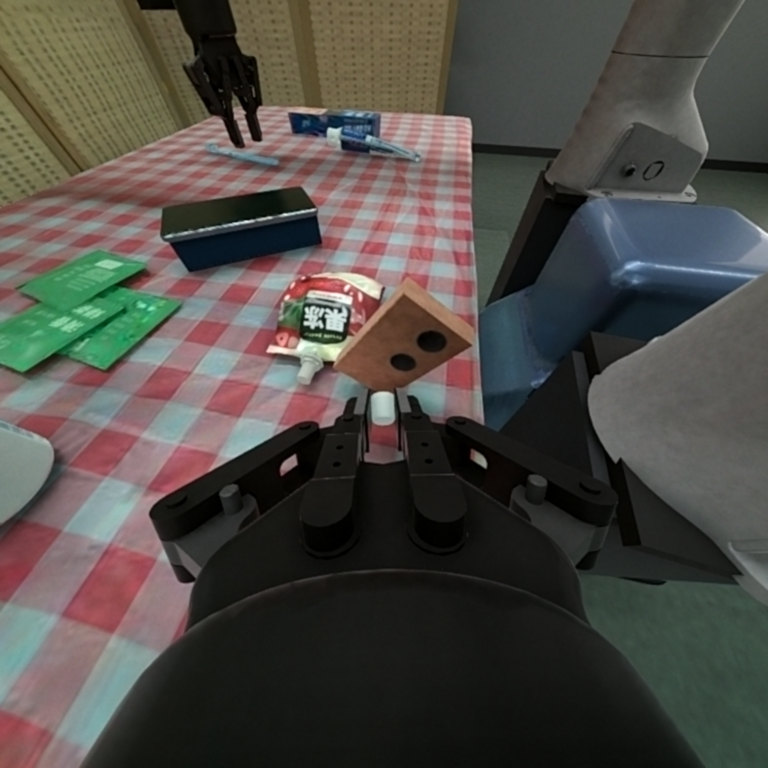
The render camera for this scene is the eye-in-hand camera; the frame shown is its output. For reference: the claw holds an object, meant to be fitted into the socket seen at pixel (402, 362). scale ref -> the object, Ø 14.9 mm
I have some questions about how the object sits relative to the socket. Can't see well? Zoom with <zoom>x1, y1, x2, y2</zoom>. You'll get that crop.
<zoom>310, 320, 430, 440</zoom>
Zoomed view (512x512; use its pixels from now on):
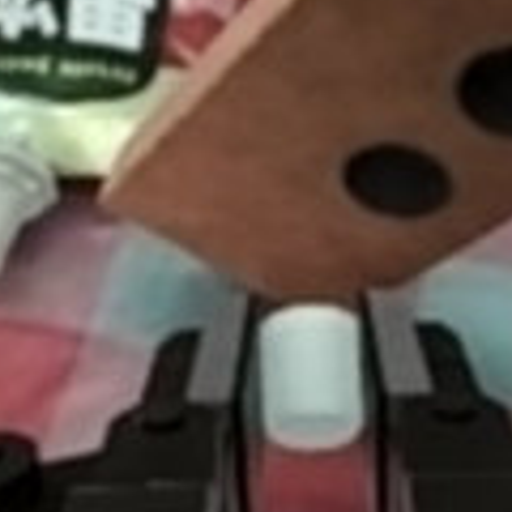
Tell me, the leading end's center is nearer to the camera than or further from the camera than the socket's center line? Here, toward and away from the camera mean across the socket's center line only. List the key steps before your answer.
Leading end at (311, 330), socket at (396, 182)
Gap along the axis ≈ 22.0 mm
Pushed straight in, it lands at (339, 213)
Its miss has a component of 42.7 px further from the camera
Scale that way ≈ 4.05 px/mm
Offset = 42.7 / 4.05 = 10.5 mm
Answer: further
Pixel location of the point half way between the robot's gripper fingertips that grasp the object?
(310, 374)
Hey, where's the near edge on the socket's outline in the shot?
(405, 148)
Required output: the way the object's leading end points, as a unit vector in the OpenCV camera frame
[-0.02, -0.86, 0.52]
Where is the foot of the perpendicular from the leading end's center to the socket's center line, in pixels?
(370, 303)
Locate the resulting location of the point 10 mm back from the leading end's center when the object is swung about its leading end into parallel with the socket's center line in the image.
(296, 389)
